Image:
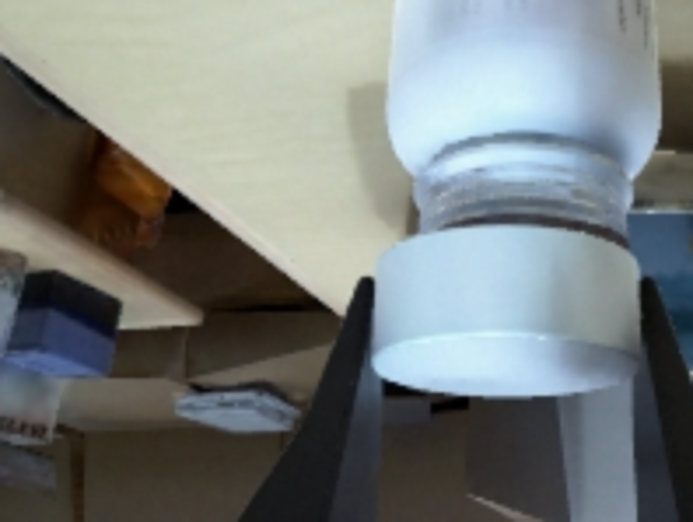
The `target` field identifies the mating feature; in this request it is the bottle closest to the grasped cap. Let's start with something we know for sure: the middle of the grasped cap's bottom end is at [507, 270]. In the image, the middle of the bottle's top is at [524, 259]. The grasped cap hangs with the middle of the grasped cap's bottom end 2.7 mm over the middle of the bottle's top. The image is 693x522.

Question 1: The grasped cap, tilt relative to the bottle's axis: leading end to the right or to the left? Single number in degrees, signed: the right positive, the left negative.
-0.4
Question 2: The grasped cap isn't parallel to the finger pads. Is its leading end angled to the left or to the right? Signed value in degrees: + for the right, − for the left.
0.1
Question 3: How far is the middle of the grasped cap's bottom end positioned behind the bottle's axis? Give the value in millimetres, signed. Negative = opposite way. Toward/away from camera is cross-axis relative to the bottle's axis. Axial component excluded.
-1.8
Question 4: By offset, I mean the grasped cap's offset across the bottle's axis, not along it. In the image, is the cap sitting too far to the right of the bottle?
No
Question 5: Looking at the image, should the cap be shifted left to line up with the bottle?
No
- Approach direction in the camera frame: [0.01, -0.89, 0.45]
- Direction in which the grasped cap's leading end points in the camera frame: [0.00, -0.91, 0.42]
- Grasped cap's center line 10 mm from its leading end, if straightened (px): [506, 328]
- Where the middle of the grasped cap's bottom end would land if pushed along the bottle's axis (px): [507, 255]
